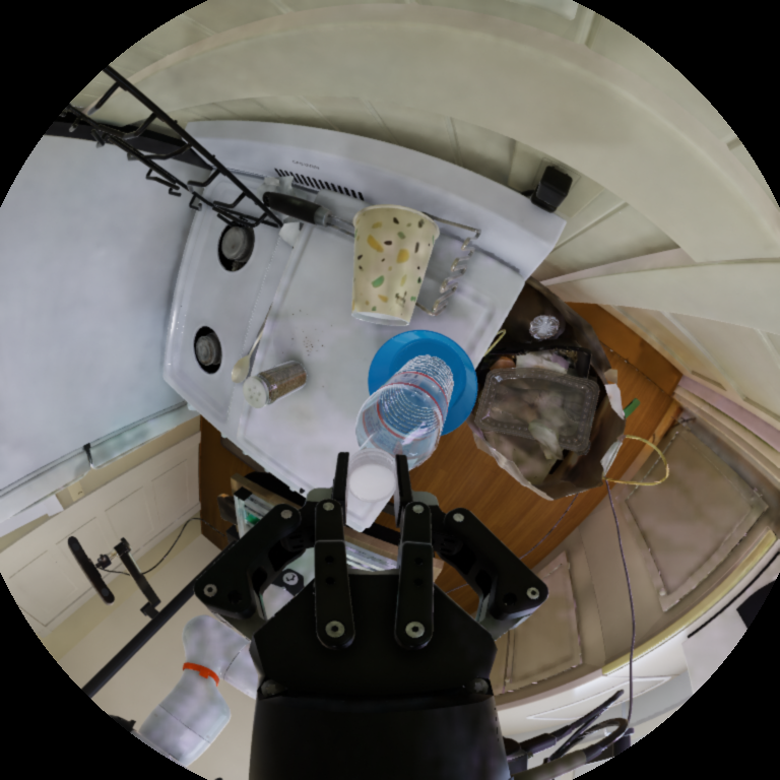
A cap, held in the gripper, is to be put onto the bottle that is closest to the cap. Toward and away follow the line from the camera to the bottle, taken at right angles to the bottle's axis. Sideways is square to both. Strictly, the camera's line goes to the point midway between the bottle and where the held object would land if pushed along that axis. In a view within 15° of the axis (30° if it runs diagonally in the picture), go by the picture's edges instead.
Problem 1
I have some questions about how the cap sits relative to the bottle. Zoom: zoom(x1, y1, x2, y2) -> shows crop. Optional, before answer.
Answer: zoom(320, 400, 430, 510)
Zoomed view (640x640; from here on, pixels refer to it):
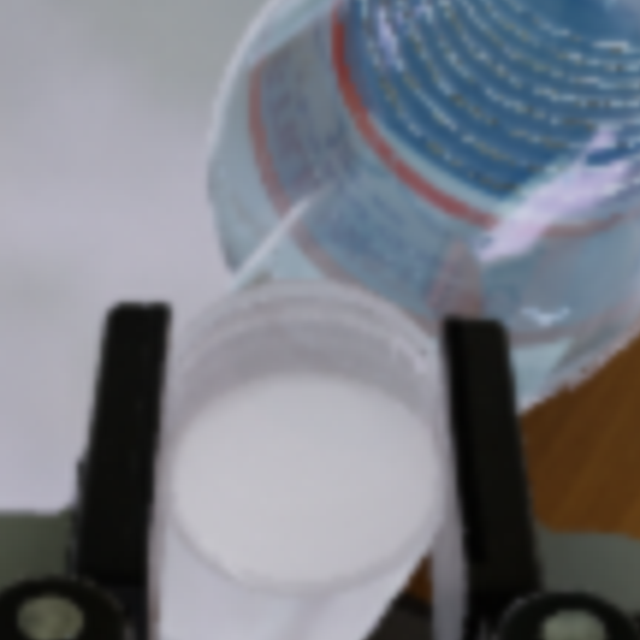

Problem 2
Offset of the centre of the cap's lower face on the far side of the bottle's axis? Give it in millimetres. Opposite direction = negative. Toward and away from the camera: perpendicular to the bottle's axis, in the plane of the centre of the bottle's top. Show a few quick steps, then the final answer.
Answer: Leading end at (303, 402), bottle at (332, 351)
Gap along the axis ≈ 9.1 mm
Pushed straight on, it lands at (332, 357)
Its miss has a component of 4.4 px away from the camera
Scale that way ≈ 7.89 px/mm
Offset = 4.4 / 7.89 = 0.6 mm
So: 0.6

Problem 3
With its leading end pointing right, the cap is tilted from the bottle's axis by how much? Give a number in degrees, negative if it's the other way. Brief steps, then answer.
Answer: Leading end at (303, 402)
10 mm back along its center line: (304, 461)
If it were straight, that would be at (267, 456)
The difference has a component of 33.8 px right
At about 10.77 px/mm, that's 33.8 / 10.77 = 3.1 mm
Its rear end leans asin(3.1 / 10) = 18° that way, so its leading end points left
So: -18

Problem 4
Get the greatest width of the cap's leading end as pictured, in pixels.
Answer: 290

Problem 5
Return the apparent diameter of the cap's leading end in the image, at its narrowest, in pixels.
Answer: 238

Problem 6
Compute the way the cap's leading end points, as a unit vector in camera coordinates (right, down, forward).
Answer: [-0.07, -0.32, 0.95]
